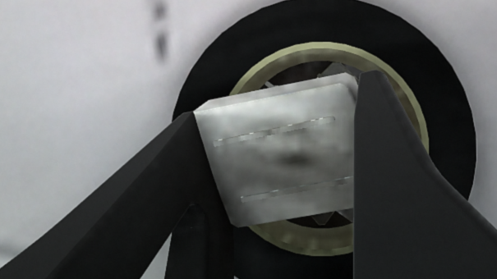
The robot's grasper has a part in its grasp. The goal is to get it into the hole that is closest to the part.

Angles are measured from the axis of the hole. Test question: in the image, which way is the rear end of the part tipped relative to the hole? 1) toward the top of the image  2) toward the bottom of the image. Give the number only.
2
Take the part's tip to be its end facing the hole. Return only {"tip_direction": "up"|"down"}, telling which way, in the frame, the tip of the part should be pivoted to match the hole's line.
{"tip_direction": "down"}
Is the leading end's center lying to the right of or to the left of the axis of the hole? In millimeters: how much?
Left, 3 mm
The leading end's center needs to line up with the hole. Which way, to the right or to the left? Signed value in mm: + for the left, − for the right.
-3
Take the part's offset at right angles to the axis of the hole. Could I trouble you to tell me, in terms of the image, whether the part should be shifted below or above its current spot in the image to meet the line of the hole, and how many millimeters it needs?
Below, 2 mm
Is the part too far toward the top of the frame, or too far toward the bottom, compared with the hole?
Too far toward the top
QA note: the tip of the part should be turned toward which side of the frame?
Left
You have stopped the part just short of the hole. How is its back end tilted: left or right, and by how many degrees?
Left, 8°
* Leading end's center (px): [300, 139]
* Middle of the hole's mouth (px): [321, 148]
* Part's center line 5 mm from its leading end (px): [295, 149]
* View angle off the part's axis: 21°
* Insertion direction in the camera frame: [0.04, 0.05, 1.00]
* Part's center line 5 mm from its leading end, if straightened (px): [299, 140]
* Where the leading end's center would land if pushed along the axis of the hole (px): [302, 138]
